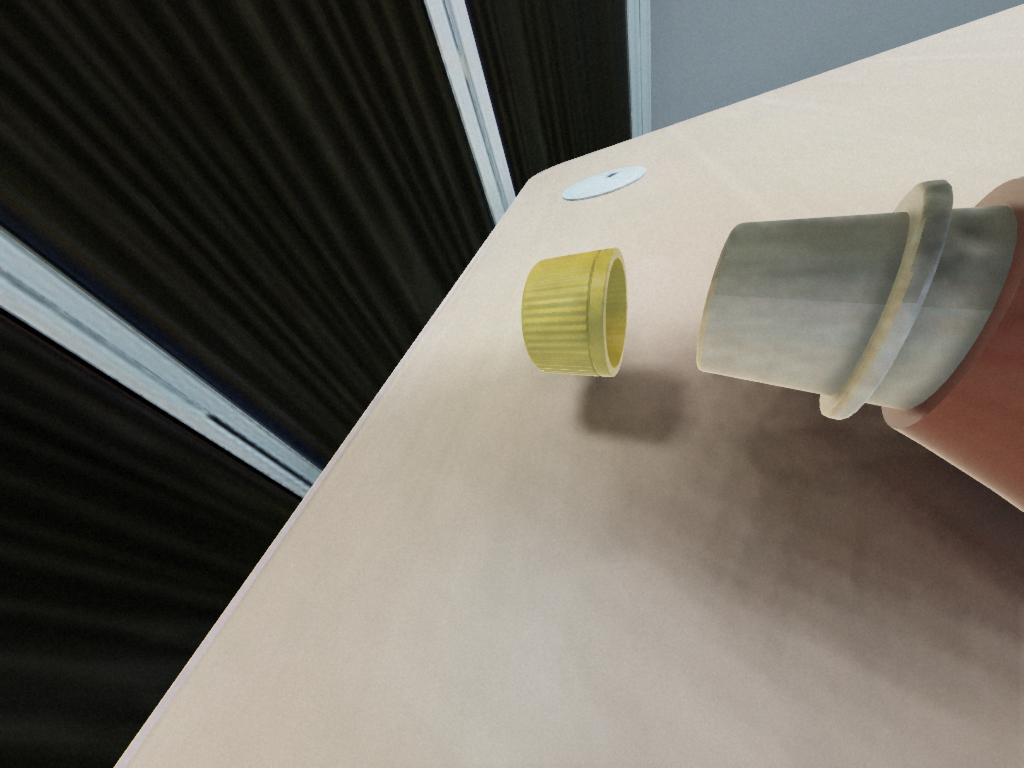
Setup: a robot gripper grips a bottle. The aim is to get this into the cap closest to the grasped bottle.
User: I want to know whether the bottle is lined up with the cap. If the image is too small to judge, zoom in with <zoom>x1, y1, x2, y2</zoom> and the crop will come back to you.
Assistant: <zoom>454, 0, 1024, 570</zoom>
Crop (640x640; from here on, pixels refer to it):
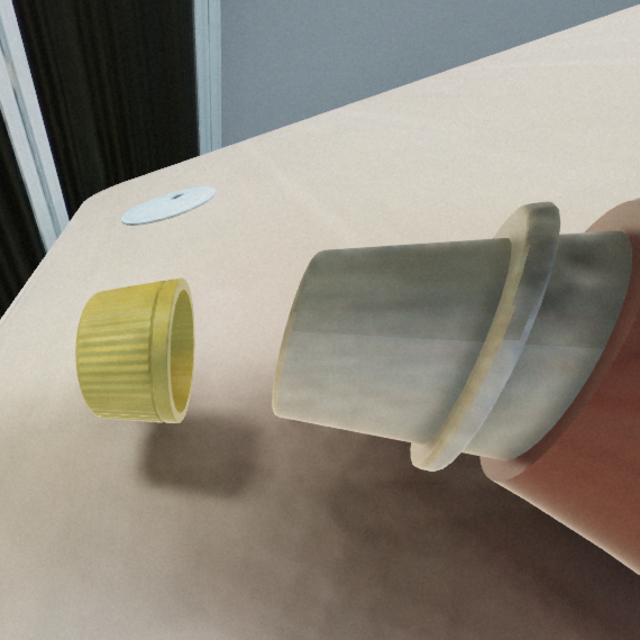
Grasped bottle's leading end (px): [295, 339]
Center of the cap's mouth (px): [183, 353]
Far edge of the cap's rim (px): [193, 352]
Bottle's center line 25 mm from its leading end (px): [545, 356]
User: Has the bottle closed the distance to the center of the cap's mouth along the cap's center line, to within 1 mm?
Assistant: No
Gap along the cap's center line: 19 mm
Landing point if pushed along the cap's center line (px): [173, 346]
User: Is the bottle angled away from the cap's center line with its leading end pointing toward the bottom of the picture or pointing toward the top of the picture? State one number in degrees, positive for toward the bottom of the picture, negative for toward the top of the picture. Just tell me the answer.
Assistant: -8
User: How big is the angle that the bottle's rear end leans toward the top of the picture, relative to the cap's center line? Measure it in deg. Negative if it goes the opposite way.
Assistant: -8
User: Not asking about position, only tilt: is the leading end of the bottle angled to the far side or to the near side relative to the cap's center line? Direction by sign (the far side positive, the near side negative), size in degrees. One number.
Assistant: +12
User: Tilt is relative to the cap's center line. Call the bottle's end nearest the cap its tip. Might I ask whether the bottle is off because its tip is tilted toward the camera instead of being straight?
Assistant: No
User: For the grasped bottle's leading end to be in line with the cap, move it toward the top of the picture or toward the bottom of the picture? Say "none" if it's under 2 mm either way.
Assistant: none
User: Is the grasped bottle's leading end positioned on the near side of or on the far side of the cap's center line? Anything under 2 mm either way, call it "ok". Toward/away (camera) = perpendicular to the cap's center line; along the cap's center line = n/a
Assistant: Near side
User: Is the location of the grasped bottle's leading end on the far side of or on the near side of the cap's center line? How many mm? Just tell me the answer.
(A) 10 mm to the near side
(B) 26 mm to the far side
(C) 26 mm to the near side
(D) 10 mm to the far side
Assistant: A
